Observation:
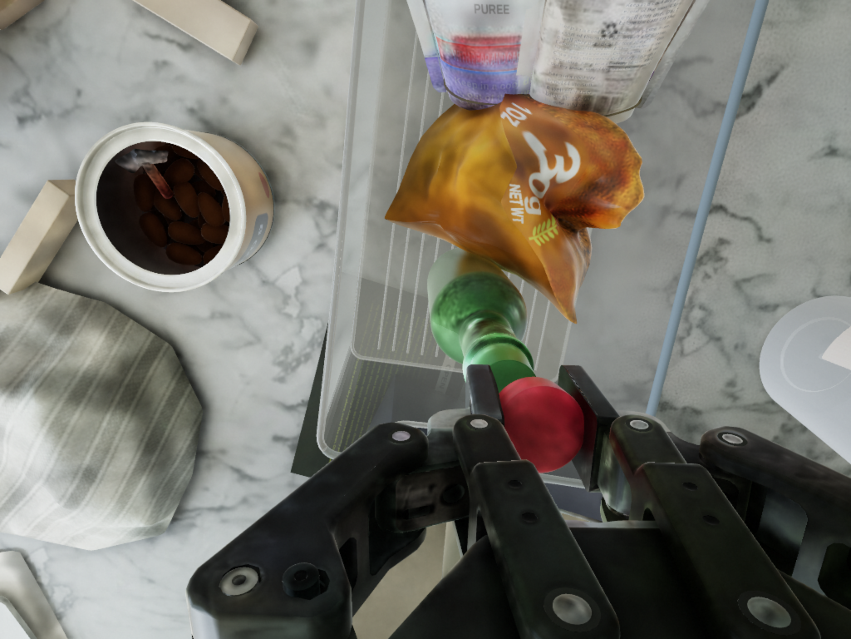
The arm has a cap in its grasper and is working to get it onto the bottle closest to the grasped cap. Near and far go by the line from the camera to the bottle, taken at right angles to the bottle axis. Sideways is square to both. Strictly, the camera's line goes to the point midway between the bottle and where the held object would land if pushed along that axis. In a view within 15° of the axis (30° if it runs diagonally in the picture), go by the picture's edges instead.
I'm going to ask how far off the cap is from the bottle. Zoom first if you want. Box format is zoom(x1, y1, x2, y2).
zoom(470, 340, 620, 490)
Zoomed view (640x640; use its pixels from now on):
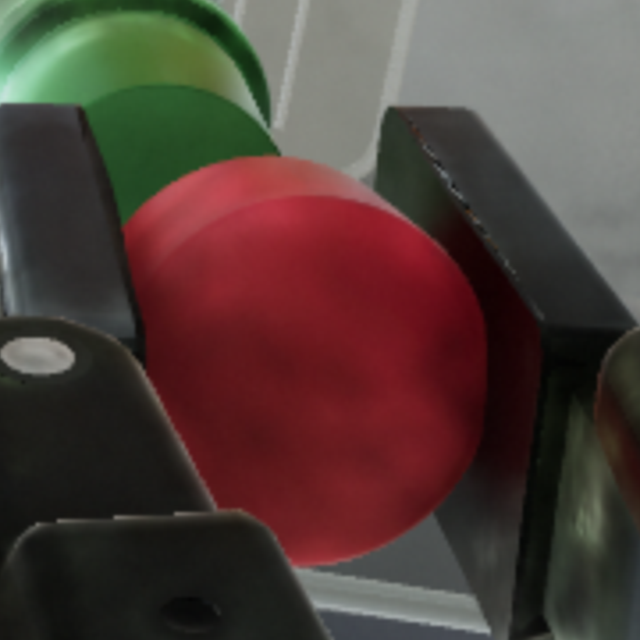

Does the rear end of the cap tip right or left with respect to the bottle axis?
right

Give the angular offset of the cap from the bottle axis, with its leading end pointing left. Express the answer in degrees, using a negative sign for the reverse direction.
5

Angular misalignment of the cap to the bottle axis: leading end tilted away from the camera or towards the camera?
away

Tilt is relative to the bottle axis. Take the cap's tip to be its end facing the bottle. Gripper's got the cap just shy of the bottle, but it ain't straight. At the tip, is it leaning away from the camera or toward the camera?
Away

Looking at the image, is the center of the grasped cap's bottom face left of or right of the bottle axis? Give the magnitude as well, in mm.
4 mm right

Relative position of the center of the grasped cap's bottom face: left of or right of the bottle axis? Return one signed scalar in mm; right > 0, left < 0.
4

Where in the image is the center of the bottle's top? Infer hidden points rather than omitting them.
[156, 212]

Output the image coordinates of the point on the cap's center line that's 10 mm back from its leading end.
[295, 371]

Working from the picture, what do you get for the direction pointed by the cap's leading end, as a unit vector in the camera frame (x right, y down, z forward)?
[-0.03, -0.10, 0.99]

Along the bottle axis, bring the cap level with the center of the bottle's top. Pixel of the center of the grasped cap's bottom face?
[201, 200]
